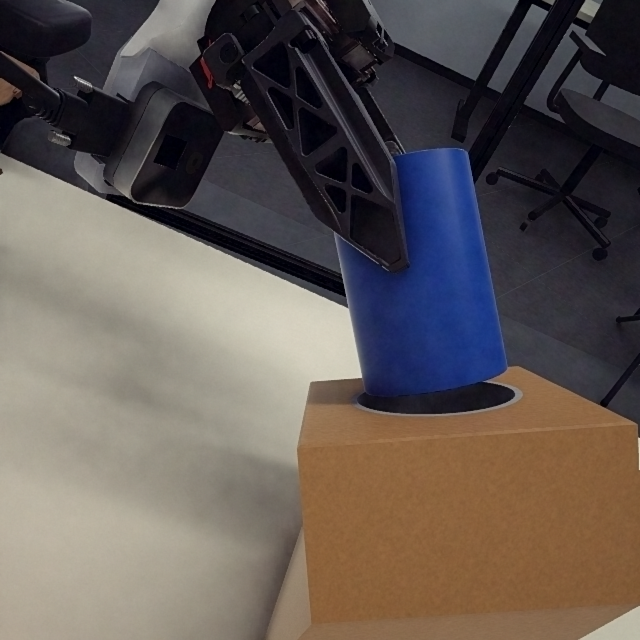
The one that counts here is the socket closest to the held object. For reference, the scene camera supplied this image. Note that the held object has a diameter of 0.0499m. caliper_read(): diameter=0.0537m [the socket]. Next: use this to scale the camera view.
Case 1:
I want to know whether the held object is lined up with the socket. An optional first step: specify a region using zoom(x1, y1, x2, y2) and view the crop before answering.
zoom(270, 200, 620, 550)
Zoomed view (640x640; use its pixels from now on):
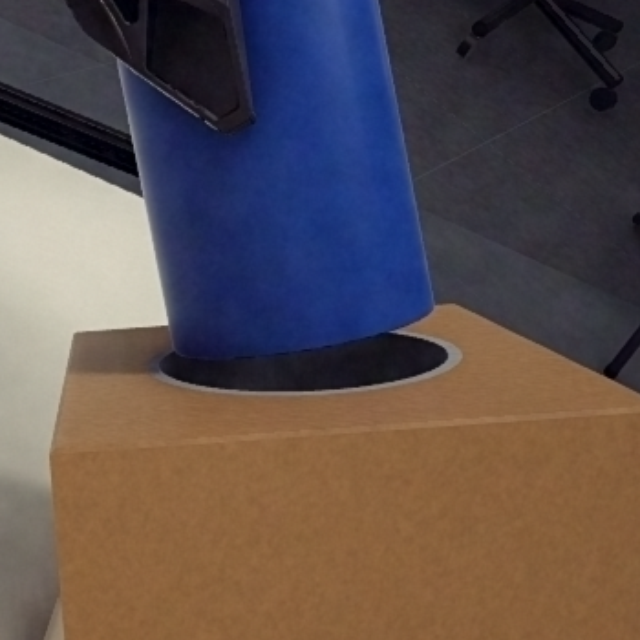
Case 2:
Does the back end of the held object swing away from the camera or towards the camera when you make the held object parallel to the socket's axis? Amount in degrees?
1° towards
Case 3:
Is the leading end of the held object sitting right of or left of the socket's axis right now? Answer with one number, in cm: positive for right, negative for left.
0.06
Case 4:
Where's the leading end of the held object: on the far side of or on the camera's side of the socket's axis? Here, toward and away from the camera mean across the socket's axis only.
far side
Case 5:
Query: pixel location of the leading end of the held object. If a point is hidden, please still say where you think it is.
(300, 326)
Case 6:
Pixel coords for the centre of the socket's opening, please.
(299, 356)
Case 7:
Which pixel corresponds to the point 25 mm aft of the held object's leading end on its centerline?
(276, 199)
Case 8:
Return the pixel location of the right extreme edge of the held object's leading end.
(433, 305)
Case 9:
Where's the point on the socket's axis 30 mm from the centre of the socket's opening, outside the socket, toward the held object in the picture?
(289, 199)
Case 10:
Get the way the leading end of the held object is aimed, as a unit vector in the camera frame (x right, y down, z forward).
[0.19, 0.98, 0.03]
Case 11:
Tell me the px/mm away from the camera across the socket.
1.1
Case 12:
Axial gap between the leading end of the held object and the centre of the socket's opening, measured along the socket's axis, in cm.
0.51 cm
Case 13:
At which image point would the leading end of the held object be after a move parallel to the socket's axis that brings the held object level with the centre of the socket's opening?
(302, 353)
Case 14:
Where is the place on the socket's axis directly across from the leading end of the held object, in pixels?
(298, 330)
